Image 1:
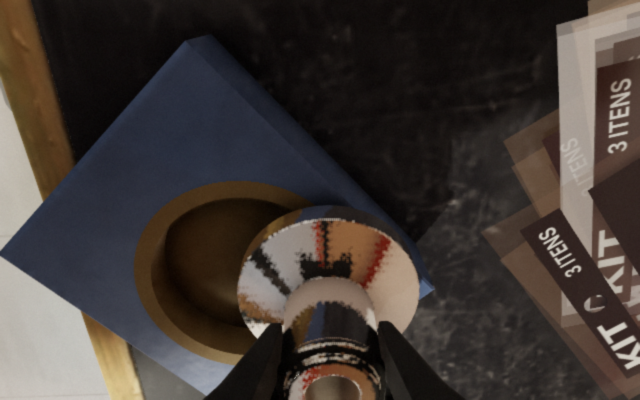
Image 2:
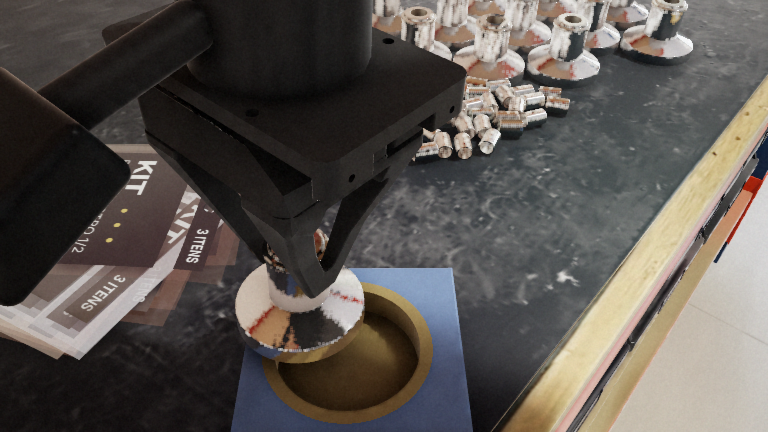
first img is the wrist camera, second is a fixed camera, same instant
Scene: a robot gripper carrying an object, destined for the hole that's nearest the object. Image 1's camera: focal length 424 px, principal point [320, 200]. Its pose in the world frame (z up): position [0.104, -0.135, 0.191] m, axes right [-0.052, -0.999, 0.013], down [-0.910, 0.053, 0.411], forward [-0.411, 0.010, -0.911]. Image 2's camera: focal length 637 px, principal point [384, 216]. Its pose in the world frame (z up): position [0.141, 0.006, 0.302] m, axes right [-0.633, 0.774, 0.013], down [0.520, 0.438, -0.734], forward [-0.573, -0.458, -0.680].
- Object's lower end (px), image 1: [327, 282]
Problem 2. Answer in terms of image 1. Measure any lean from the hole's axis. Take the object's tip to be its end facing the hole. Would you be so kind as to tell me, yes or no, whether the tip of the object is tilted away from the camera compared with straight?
No
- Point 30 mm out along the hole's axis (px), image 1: [230, 349]
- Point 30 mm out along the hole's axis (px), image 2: [345, 300]
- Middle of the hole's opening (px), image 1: [246, 283]
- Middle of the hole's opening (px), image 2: [347, 345]
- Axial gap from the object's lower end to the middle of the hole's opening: 3.1 mm
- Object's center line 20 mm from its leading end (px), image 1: [329, 326]
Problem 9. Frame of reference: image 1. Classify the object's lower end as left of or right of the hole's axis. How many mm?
26.4 mm right
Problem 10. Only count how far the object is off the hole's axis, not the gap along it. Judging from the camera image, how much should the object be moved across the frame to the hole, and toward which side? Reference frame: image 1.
26.4 mm toward the left
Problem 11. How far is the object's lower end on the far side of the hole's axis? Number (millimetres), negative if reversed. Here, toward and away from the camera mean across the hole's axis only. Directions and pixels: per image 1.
-5.3
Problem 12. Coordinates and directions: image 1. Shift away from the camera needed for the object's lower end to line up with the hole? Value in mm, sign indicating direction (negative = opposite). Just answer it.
5.3
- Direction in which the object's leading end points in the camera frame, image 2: [-0.04, 0.75, 0.66]
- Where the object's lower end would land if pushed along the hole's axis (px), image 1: [327, 277]
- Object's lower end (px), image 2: [301, 310]
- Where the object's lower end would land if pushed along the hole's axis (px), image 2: [301, 315]
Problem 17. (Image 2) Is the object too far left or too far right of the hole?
left
